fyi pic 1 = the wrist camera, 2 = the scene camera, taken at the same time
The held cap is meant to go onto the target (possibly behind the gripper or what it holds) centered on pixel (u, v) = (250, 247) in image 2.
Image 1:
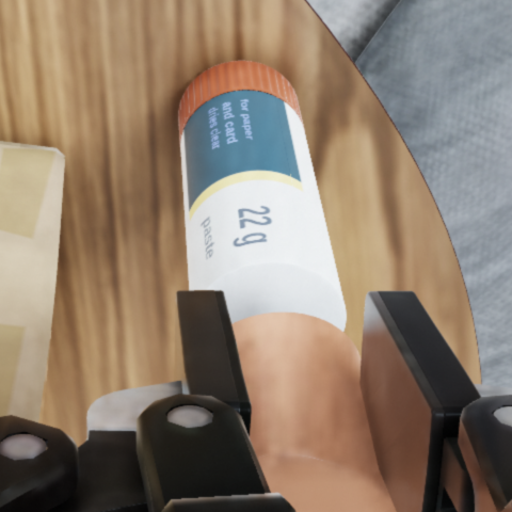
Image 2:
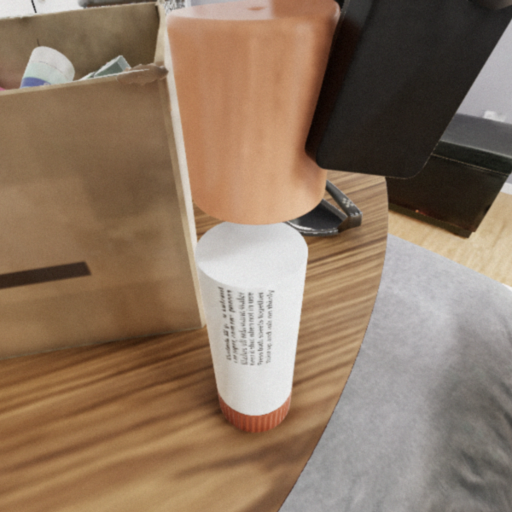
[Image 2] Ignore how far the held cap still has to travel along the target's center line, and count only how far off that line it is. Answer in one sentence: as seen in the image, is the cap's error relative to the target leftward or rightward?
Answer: Its error is rightward.

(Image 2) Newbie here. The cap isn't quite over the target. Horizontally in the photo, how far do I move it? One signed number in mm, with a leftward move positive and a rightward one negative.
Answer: +1.7 mm

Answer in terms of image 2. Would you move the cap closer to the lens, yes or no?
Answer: Yes

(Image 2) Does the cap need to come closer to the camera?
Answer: Yes.
